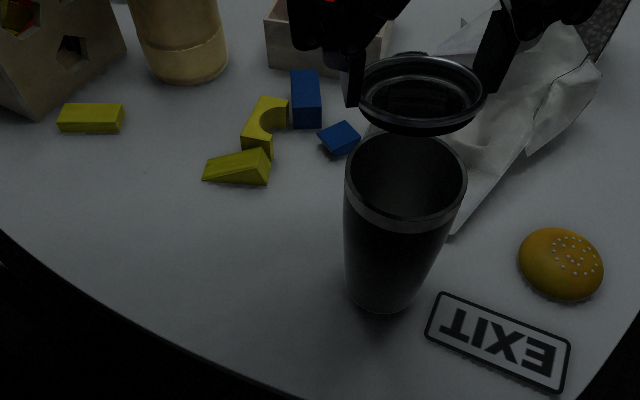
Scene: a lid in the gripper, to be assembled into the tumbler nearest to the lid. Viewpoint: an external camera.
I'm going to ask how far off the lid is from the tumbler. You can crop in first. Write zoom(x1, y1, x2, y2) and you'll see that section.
zoom(290, 0, 550, 260)
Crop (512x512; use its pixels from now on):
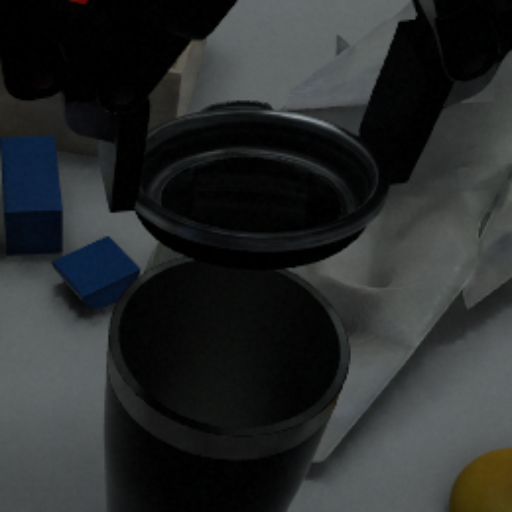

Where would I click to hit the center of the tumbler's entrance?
(228, 337)

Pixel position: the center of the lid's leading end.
(249, 205)

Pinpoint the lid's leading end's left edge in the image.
(135, 193)

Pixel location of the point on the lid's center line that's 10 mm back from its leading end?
(252, 173)

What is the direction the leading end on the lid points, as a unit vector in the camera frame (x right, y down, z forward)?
[0.04, 0.74, 0.67]

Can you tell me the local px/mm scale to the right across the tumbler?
3.4

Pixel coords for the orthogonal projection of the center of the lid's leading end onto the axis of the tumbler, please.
(247, 251)

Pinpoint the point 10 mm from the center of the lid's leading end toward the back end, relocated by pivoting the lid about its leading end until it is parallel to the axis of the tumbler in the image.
(255, 177)

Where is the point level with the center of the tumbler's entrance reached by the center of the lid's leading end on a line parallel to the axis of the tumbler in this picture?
(230, 292)

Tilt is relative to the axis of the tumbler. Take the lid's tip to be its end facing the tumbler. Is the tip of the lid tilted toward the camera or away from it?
toward

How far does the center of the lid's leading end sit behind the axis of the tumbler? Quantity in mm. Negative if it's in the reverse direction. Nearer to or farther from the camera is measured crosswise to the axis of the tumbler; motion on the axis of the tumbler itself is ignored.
17.9

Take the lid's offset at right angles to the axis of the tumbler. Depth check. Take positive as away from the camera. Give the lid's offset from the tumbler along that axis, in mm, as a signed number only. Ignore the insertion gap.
+17.9

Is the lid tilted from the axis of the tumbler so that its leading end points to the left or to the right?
Right

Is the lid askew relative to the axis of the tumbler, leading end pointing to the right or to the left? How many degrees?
Right, 5 degrees
